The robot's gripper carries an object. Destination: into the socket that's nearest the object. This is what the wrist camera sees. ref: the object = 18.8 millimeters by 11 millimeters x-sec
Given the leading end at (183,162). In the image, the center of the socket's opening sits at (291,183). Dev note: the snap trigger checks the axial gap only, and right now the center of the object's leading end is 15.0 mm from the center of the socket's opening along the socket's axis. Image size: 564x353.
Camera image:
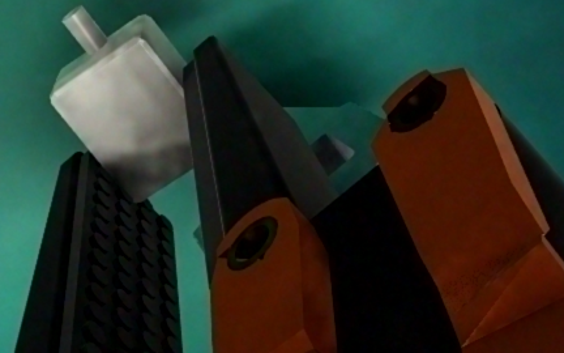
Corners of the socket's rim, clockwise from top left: (230,212), (326,131), (356,152), (253,240)
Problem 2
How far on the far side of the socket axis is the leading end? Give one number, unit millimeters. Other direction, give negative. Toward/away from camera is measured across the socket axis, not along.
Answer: -1
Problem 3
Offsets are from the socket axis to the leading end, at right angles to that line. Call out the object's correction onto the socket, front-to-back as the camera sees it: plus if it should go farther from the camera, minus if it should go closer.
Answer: +1 mm
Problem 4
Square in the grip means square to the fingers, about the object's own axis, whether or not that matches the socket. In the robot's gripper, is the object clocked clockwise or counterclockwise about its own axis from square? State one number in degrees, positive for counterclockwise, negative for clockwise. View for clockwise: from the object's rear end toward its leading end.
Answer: -5
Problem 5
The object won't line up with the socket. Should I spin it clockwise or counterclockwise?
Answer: Spin it 19° counterclockwise.
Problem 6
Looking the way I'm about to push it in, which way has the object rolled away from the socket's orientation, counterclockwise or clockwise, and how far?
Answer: Clockwise, 19°.
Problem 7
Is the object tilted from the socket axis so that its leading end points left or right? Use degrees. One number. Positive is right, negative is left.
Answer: 0
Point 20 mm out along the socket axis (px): (221,91)
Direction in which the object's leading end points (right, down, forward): [0.60, 0.78, 0.17]
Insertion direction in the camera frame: [0.59, 0.79, 0.16]
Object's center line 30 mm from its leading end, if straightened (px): (70,18)
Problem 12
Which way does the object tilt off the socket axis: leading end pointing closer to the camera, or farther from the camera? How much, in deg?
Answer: Farther, 1 deg
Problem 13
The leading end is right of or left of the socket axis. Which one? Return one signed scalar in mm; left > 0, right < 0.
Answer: 12
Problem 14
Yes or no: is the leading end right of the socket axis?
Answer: No
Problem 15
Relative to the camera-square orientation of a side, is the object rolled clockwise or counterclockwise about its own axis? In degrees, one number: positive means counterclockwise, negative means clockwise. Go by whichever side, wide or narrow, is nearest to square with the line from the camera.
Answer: -19
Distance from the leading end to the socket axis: 12 mm
